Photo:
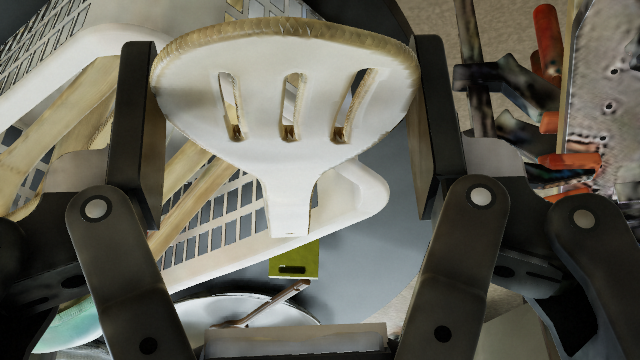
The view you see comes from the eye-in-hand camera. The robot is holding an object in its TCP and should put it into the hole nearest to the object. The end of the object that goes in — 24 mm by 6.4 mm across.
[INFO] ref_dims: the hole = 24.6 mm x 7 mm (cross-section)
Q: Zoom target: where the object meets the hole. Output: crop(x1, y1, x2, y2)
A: crop(240, 200, 340, 300)
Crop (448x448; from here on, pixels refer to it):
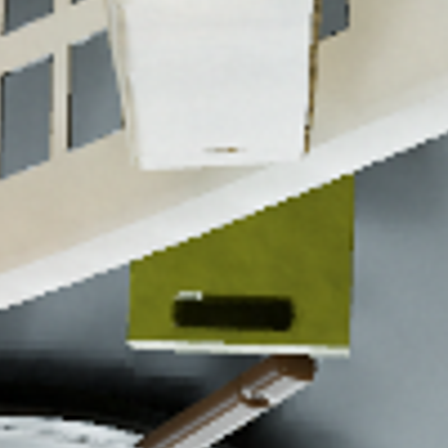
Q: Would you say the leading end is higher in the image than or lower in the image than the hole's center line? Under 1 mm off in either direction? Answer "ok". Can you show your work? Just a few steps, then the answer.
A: Leading end at (217, 143), hole at (233, 312)
Gap along the axis ≈ 220.0 mm
Pushed straight in, it lands at (246, 260)
Its miss has a component of 51.9 px toward the top of the picture
Scale that way ≈ 4.98 px/mm
Offset = 51.9 / 4.98 = 10.4 mm
Answer: Higher
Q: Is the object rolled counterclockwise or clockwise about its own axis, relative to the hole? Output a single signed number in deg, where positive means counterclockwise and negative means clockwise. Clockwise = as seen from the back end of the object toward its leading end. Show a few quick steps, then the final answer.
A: Across its leading end, its midline runs from (131, 147) to (303, 139)
Matched to the hole, that would run from (131, 140) to (303, 146)
So it's rolled about 5° counterclockwise
Answer: 5
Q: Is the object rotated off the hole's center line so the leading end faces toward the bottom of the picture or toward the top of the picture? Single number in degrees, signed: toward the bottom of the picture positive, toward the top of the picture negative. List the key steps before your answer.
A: Leading end at (217, 143)
50 mm back along its center line: (221, 92)
If it were straight, that would be at (206, 98)
The difference has a component of 5.8 px toward the top of the picture
At about 8.43 px/mm, that's 5.8 / 8.43 = 0.7 mm
Its back end leans asin(0.7 / 50) = 1° that way, so its leading end points toward the bottom of the picture
Answer: 1
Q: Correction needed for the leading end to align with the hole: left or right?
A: Left
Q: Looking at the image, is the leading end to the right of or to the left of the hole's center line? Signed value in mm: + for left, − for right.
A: -2.6
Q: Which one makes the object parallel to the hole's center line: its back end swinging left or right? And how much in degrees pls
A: 2° left
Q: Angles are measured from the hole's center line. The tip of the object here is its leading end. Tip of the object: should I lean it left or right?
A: Right.
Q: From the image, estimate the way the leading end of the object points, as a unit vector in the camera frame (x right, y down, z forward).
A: [-0.05, 0.19, 0.98]
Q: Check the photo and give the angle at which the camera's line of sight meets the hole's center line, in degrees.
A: 3
